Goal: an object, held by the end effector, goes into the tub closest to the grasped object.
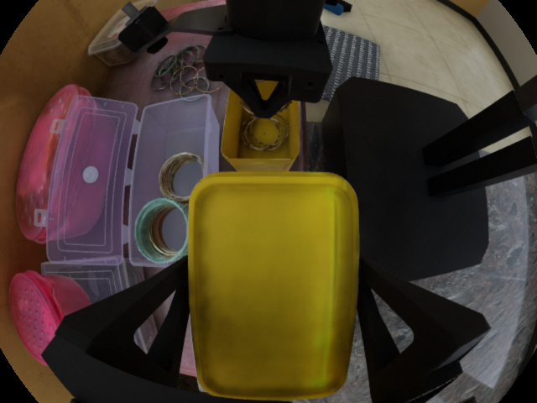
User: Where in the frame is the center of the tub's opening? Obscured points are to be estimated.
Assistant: [262, 108]

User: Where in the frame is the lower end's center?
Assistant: [266, 96]

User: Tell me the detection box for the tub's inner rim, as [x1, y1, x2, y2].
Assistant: [221, 70, 298, 160]

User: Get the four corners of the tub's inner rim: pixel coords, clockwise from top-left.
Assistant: [233, 70], [296, 71], [298, 160], [221, 158]

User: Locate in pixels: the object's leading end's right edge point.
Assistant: [294, 93]

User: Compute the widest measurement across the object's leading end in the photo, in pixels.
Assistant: 54 px

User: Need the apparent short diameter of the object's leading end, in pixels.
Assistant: 37 px

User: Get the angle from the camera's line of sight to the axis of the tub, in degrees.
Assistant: 34°

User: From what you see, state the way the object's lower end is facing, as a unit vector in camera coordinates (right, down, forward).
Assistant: [0.14, 0.27, 0.95]

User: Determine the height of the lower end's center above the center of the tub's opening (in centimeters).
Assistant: 2.06 cm

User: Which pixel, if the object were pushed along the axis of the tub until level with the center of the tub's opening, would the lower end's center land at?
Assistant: [267, 107]

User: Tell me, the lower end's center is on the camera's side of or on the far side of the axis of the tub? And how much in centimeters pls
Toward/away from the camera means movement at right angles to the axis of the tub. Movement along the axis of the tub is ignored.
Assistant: Far side, 0.18 cm

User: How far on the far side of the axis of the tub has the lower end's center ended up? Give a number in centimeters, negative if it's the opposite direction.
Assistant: 0.18

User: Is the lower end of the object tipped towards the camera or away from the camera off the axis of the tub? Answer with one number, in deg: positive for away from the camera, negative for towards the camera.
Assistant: -8

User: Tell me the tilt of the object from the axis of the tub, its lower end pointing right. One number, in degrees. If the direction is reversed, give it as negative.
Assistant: 7

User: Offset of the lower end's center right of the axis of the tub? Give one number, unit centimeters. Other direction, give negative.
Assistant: 0.58
